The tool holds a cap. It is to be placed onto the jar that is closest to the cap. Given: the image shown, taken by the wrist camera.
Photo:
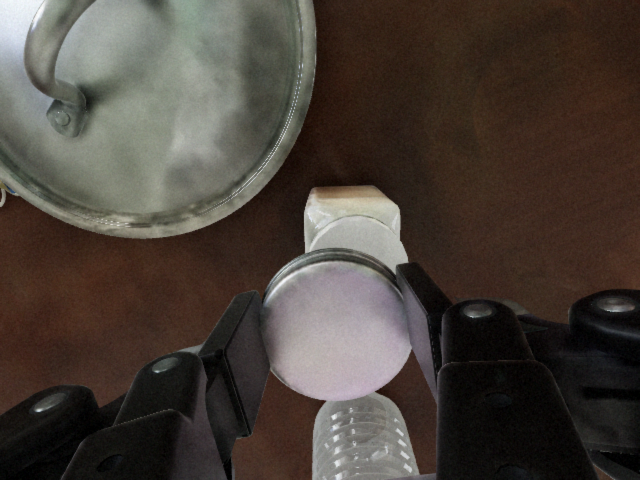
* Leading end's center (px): [334, 318]
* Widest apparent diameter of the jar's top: 103 px
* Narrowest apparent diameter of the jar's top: 96 px
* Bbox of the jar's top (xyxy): [307, 220, 408, 317]
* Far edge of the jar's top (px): [365, 317]
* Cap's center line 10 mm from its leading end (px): [335, 334]
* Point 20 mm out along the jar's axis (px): [363, 290]
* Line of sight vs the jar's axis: 19°
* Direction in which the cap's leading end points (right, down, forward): [0.02, -0.26, 0.96]
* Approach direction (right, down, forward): [0.01, -0.25, 0.97]
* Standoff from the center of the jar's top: 32.8 mm
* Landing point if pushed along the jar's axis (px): [332, 280]
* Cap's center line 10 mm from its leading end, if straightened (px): [336, 334]
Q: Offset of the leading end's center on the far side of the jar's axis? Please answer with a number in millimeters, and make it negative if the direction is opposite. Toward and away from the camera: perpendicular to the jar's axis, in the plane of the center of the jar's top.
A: +2.1
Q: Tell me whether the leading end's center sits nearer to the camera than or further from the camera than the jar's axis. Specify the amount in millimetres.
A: Further, 2.1 mm
